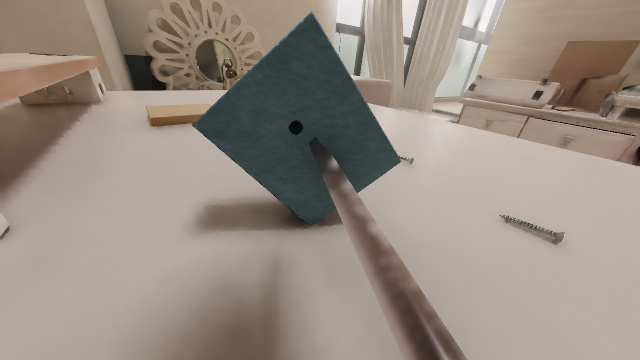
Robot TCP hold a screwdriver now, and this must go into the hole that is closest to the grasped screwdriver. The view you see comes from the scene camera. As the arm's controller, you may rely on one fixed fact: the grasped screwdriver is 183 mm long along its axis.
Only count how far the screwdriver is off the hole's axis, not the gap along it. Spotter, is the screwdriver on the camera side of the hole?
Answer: No
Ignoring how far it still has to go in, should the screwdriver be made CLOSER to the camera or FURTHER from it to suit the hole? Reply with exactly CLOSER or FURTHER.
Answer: CLOSER
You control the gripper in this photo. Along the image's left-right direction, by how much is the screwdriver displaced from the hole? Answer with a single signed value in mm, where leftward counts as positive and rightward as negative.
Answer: -4.6 mm
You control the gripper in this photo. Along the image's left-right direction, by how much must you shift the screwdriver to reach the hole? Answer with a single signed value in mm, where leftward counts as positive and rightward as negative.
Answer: +4.6 mm
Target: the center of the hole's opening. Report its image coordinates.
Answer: [296, 127]
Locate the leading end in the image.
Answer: [313, 139]
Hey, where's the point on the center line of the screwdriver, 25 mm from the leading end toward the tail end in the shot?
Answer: [329, 169]
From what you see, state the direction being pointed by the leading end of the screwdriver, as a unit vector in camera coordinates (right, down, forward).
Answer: [-0.19, -0.47, 0.86]
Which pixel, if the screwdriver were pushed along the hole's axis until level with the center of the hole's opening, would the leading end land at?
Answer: [308, 128]
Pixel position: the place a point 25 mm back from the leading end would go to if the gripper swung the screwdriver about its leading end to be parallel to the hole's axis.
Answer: [328, 171]
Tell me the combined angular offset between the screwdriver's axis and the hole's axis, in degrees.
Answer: 1
